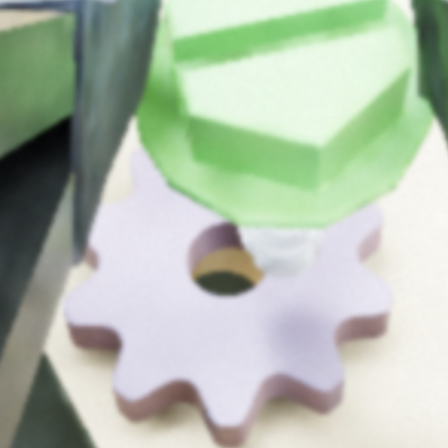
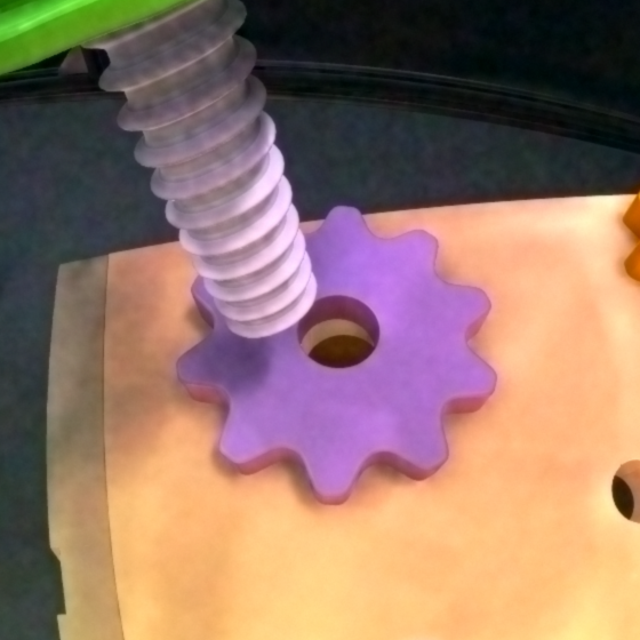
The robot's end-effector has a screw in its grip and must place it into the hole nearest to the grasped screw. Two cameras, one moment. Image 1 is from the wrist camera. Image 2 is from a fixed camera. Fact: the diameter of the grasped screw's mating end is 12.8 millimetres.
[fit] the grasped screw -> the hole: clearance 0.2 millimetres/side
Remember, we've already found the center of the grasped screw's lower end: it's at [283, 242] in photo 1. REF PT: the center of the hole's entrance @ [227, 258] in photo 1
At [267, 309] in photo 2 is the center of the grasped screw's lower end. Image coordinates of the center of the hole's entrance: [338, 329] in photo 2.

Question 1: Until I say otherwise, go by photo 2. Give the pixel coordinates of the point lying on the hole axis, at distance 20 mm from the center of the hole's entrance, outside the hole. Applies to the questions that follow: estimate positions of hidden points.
[342, 257]
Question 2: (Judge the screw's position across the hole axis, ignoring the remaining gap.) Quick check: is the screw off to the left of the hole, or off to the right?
It's off to the left.
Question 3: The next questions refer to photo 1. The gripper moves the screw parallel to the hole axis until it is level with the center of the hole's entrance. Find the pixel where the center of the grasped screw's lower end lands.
[283, 296]
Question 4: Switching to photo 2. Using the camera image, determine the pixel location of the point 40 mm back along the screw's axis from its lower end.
[152, 23]
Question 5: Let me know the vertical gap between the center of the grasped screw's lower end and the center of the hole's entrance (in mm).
16.4 mm
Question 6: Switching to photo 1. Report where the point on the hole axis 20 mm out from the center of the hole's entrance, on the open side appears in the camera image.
[223, 190]
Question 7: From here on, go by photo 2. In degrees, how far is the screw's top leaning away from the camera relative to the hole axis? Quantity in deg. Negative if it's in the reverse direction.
4
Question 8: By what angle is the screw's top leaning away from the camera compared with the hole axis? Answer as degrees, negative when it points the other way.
4
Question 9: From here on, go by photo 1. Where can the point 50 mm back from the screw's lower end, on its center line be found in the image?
[289, 78]
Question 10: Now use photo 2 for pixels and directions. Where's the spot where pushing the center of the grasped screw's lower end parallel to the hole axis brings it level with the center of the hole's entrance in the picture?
[277, 361]
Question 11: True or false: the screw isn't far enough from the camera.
True
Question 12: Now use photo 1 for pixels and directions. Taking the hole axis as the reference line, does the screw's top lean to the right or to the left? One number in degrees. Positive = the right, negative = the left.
0
